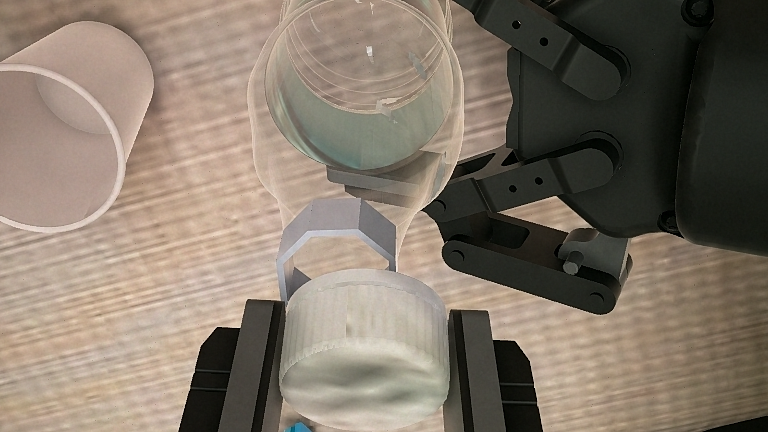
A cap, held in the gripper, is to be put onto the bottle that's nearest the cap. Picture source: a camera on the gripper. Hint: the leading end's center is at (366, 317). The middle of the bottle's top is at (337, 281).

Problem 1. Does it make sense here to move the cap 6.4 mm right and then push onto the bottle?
No. That move goes the wrong way. Swing the cap's back end 19° to the near side, pivoting on its leading end. Shift the cap 6.4 mm left. Then slide it straight on.
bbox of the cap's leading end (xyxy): [286, 267, 446, 360]
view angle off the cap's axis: 55°
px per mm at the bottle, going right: 4.9
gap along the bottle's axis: 11.5 mm
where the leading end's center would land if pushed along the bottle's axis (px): (368, 284)
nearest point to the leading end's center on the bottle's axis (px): (334, 314)
